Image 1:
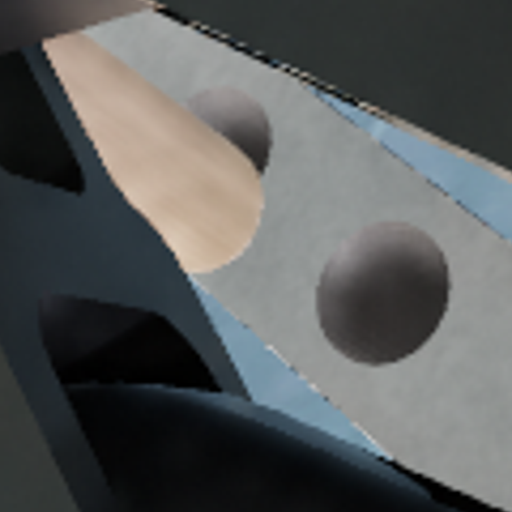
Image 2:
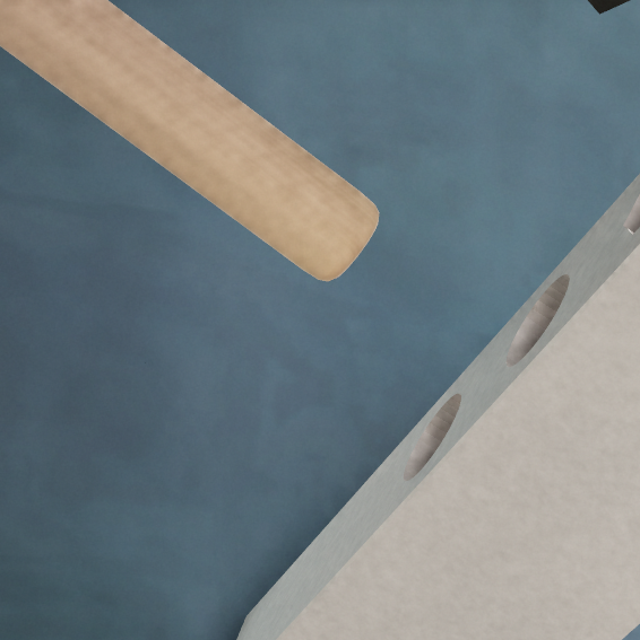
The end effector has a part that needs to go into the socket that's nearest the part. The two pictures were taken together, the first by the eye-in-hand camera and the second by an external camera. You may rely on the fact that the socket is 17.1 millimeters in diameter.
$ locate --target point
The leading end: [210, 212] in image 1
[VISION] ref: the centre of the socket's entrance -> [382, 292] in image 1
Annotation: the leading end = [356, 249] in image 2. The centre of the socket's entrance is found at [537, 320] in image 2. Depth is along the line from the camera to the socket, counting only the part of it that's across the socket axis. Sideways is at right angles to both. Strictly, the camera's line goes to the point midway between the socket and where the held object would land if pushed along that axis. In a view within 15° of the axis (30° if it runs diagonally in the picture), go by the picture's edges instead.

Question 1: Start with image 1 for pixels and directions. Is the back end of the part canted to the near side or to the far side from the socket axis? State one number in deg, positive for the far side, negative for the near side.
-3.9

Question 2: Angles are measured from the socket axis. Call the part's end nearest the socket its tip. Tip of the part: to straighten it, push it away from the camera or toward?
Toward

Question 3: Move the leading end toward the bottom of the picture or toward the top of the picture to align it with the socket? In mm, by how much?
3.2 mm up

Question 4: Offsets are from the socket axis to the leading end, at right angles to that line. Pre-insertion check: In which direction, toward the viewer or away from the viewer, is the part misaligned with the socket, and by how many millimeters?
Away from the viewer, 5.2 mm

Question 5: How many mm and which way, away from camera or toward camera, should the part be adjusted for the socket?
5.2 mm toward the camera.

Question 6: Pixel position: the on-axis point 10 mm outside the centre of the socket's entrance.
[343, 265]

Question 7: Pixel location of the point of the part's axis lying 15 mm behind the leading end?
[145, 168]

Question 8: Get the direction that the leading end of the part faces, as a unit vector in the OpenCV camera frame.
[0.48, 0.44, 0.76]

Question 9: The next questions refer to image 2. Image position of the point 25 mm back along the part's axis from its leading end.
[223, 150]

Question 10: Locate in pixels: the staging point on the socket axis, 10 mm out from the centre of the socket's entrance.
[484, 285]

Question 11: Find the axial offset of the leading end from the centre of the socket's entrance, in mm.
29.7

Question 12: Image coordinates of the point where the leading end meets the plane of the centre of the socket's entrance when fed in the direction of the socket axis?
[516, 353]

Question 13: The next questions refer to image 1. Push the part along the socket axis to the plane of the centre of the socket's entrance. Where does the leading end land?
[335, 293]
